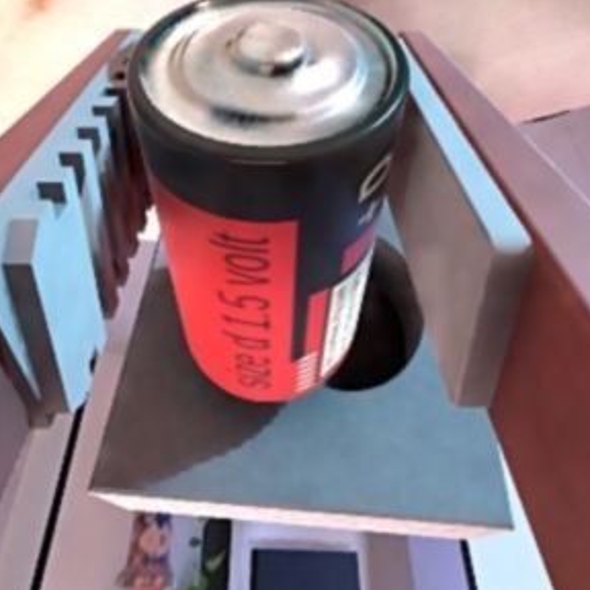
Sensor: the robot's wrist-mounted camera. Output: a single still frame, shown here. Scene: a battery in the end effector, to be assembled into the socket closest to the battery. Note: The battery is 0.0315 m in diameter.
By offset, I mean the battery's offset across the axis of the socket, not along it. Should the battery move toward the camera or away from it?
away

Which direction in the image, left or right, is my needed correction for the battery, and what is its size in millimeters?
Right, 14.1 mm

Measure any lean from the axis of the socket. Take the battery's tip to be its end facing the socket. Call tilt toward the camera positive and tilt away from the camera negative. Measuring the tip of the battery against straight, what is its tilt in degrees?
+6°

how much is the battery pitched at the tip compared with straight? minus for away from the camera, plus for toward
+6°

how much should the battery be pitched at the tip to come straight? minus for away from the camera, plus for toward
-6°
